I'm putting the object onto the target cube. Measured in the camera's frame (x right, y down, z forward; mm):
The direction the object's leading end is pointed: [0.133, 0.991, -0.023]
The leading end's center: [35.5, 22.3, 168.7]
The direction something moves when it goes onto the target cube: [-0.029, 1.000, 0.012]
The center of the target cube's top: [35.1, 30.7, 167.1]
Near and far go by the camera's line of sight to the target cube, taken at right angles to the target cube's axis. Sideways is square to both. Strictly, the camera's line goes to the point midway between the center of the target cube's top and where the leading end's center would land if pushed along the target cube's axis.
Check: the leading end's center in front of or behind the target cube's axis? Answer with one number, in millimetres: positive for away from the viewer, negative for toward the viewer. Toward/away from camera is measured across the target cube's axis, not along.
+1.7

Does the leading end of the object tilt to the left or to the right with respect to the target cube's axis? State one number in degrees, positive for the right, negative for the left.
+10

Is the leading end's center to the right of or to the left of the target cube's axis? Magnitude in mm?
0.2 mm left

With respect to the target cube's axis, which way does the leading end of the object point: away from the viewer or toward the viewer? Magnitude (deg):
0 degrees
